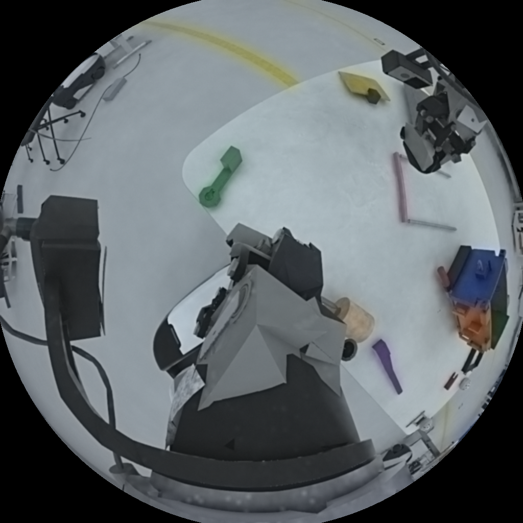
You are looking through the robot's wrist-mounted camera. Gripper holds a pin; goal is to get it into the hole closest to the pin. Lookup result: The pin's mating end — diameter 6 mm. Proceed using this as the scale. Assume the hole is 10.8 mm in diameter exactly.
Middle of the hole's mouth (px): (337, 311)
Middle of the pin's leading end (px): (337, 308)
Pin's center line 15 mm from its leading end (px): (327, 302)
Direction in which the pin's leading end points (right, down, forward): [0.85, 0.50, 0.16]
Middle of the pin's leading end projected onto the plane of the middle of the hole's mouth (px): (339, 310)

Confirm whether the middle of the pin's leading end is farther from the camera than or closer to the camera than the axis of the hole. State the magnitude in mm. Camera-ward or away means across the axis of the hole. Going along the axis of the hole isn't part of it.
1.8 mm closer

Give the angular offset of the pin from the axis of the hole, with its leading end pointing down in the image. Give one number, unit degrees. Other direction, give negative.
-3
